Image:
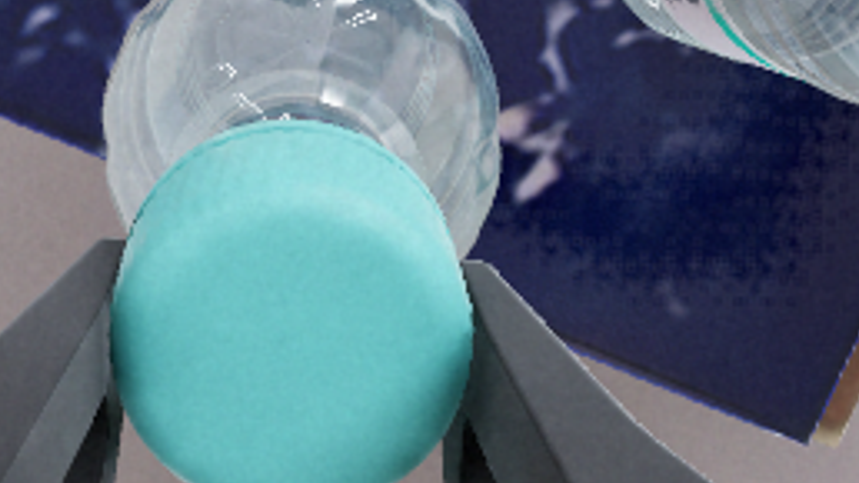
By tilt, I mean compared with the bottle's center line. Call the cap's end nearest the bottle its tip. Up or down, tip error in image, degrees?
Up 7°
